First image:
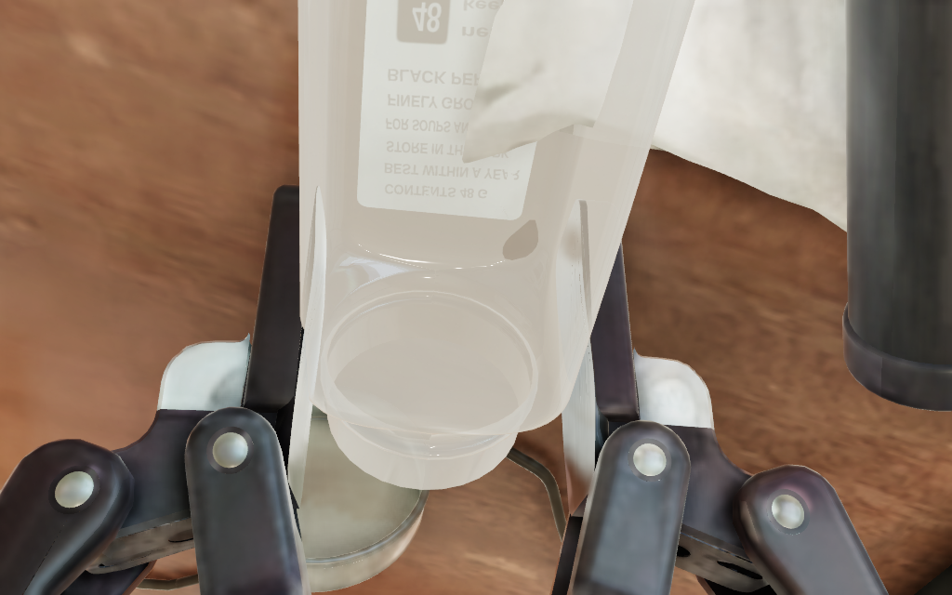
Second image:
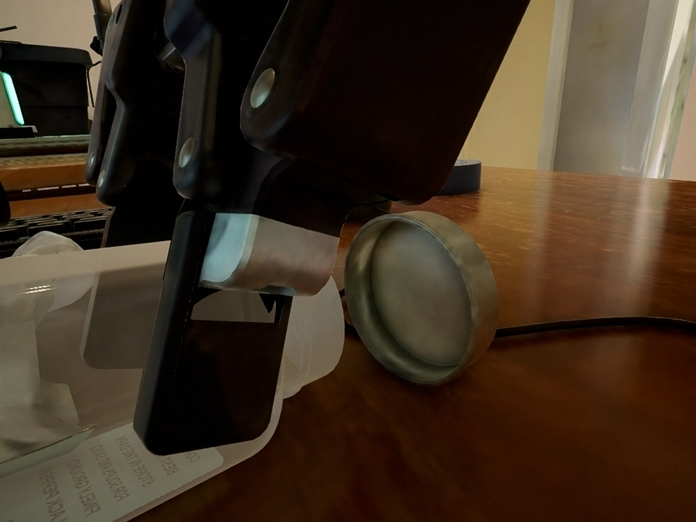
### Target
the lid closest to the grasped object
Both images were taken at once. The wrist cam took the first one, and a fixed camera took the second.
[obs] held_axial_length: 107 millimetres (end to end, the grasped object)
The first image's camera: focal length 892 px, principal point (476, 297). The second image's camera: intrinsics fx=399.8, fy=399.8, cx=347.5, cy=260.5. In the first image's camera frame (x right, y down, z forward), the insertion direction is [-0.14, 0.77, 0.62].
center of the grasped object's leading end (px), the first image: (424, 409)
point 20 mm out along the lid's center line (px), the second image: (338, 327)
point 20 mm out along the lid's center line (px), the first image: (321, 394)

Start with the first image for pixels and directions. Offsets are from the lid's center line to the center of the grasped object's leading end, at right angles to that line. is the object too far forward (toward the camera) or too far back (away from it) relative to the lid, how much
too far back, 1.1 mm
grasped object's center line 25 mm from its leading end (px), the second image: (210, 335)
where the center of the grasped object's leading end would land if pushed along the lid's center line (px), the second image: (351, 292)
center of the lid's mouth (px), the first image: (318, 465)
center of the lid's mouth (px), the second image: (399, 301)

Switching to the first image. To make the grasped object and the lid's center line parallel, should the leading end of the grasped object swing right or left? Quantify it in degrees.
1° left
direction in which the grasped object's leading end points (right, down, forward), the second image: [0.76, -0.16, 0.63]
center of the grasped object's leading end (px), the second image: (302, 309)
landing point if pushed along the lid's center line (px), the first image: (415, 469)
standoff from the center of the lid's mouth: 17.4 mm

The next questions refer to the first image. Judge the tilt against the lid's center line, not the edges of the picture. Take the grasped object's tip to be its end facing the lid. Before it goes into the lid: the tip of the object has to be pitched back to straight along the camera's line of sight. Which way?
Toward the lens

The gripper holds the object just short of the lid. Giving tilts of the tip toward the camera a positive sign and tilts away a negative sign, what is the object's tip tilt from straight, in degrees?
-4°
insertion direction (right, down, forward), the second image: [0.77, -0.22, 0.60]
